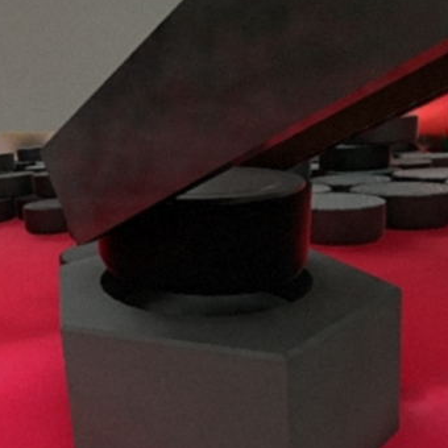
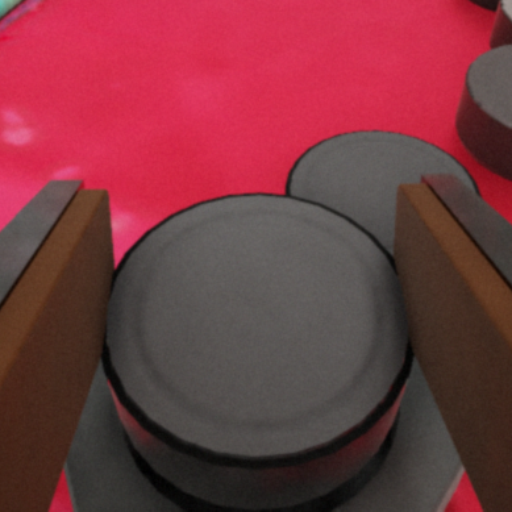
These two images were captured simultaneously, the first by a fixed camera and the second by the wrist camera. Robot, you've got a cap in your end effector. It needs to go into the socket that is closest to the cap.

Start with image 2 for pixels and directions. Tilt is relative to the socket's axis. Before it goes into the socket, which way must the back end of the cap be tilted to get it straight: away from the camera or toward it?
The back end must be tilted 3.6° away from the camera.
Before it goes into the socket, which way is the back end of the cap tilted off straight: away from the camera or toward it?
The back end is tilted 3.6° toward the camera.
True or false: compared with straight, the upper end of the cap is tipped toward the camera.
True
